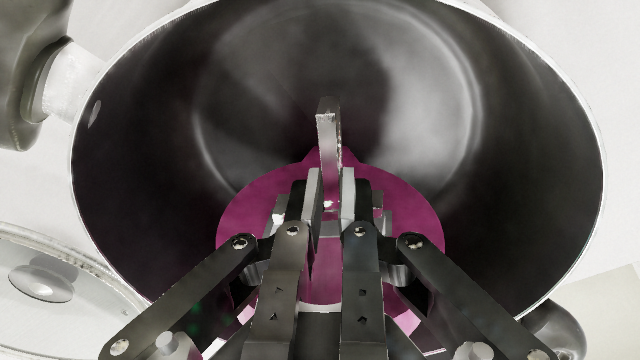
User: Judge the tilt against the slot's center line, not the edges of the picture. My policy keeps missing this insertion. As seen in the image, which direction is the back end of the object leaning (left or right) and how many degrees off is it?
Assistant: Left, 4.9 degrees
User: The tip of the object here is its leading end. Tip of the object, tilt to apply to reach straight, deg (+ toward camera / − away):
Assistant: 6.4°
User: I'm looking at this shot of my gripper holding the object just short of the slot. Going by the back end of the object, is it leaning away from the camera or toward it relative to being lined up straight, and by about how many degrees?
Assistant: Toward the camera, 6.4°
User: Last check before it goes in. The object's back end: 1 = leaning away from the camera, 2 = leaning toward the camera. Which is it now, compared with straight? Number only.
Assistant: 2
